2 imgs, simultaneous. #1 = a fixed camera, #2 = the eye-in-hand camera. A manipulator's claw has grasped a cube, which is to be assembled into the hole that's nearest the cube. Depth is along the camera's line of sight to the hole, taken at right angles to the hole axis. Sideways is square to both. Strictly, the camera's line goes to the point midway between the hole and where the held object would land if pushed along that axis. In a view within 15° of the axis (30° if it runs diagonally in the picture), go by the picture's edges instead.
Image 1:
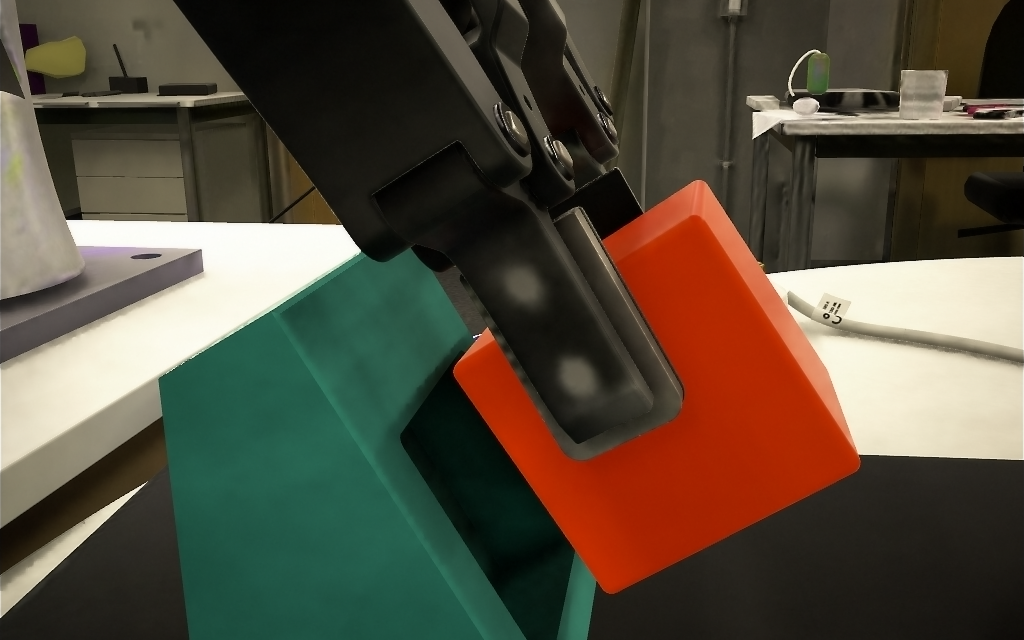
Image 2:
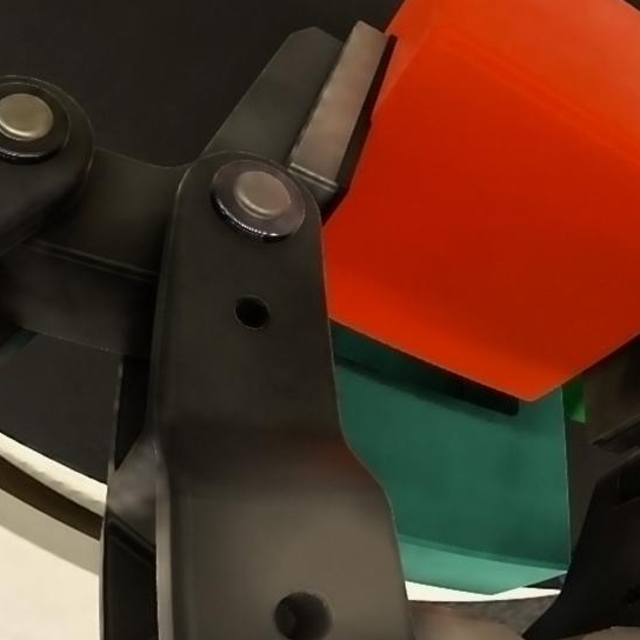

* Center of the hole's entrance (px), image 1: (501, 494)
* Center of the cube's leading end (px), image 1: (550, 435)
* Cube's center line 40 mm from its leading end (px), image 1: (726, 332)
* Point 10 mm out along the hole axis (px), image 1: (544, 473)
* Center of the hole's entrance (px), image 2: (415, 275)
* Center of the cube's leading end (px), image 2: (426, 242)
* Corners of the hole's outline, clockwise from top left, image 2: (328, 148), (513, 238), (519, 419), (267, 323)
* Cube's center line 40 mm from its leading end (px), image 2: (567, 88)
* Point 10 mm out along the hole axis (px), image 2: (440, 246)
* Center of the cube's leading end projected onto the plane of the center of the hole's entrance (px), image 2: (391, 283)
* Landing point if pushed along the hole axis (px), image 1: (493, 464)

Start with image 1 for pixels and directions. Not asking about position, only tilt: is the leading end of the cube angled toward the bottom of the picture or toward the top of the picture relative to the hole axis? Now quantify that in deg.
Down, 3°

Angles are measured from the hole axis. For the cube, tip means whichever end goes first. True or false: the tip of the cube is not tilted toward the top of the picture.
True

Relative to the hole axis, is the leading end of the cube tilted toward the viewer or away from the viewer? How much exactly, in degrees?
Away, 2°

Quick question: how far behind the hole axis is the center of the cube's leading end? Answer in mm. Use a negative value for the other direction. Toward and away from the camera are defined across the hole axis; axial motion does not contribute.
3.2

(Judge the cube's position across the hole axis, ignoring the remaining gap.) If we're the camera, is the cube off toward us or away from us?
away from us

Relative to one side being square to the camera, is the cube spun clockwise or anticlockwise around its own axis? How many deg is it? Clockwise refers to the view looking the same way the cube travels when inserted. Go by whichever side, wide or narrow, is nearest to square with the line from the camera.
Anticlockwise, 14°

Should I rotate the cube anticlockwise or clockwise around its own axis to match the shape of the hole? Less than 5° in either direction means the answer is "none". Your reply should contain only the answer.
none

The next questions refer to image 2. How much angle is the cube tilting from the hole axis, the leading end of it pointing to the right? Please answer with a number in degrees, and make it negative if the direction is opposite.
-3

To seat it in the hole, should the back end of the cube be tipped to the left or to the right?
left
